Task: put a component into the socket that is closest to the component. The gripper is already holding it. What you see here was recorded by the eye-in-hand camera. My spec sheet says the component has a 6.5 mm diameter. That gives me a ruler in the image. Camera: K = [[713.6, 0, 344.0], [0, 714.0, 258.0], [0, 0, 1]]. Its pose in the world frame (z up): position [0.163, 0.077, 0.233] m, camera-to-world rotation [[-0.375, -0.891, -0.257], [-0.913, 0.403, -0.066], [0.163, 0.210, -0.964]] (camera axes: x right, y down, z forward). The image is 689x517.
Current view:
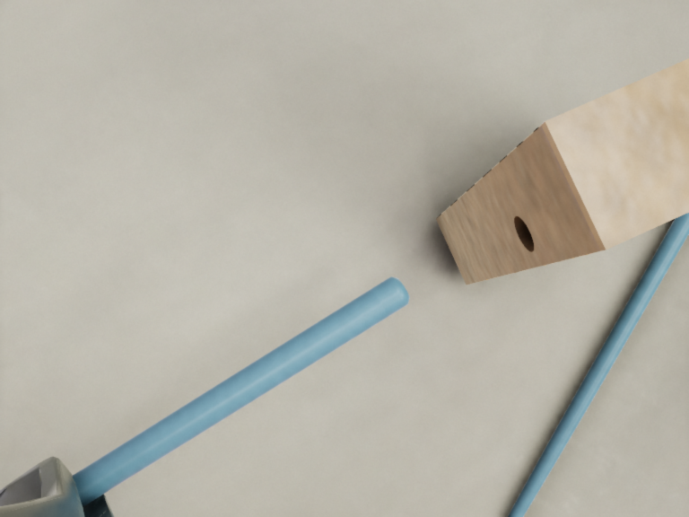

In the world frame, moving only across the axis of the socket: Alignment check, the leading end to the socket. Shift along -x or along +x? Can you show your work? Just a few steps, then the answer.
Move down in the image ≈ 0.0 mm, along [-0.95, 0.00, 0.33]
Move farther from the camera ≈ 6.8 mm, along [-0.33, 0.00, -0.95]
x: 0.0 × -0.95 + 6.8 × -0.33 = -2.2 mm
Answer: -x

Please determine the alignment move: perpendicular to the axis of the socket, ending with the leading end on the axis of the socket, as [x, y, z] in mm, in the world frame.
[-2.3, 0.0, -6.5]

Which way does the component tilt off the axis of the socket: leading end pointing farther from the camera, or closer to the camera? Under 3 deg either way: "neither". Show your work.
If it were straight, the component would be seen about 83° from end-on
It's seen about 82° from end-on
Its back end leans 83 - 82 = 1° closer to the camera, so its leading end points farther from the camera
Answer: neither

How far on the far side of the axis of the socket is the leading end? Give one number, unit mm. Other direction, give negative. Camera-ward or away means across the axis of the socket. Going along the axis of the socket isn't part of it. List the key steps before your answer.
Leading end at (403, 288), socket at (524, 234)
Gap along the axis ≈ 29.3 mm
Pushed straight in, it lands at (533, 229)
Its miss has a component of 10.3 px closer to the camera
Scale that way ≈ 1.51 px/mm
Offset = 10.3 / 1.51 = 6.8 mm
Answer: -6.8

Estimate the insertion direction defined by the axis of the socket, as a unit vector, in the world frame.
[0.00, -1.00, 0.00]

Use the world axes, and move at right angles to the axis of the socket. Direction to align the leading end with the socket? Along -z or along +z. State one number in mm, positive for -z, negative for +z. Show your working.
Move down in the image ≈ 0.0 mm, along [-0.95, 0.00, 0.33]
Move farther from the camera ≈ 6.8 mm, along [-0.33, 0.00, -0.95]
z: 0.0 × 0.33 + 6.8 × -0.95 = -6.5 mm
Answer: 6.5

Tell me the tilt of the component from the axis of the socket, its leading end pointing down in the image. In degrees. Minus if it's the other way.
-8

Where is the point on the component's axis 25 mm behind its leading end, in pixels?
(297, 354)

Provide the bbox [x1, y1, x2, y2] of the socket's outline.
[514, 216, 534, 252]

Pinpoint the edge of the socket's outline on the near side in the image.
(529, 231)

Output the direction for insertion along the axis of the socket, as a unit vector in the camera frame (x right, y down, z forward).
[0.91, -0.40, 0.07]

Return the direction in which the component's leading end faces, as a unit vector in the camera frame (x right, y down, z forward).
[0.85, -0.52, 0.09]

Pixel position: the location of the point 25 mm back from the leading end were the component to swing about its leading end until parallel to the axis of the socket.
(289, 338)
